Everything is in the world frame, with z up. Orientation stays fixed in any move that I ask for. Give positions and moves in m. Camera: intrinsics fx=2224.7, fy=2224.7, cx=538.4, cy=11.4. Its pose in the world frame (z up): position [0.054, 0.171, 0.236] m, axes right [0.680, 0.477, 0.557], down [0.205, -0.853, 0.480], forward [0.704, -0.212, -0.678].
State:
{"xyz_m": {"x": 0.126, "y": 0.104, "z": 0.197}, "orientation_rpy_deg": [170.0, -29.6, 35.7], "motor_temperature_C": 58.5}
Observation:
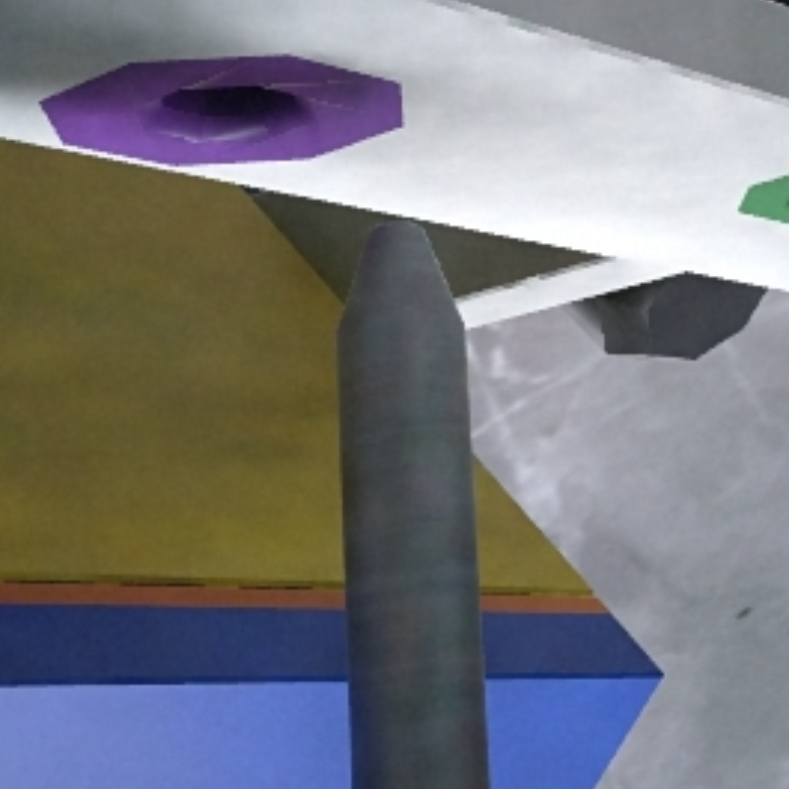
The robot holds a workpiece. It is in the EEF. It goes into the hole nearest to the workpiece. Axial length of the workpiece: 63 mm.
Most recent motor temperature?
58.5 C
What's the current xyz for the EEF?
{"x": 0.126, "y": 0.104, "z": 0.197}
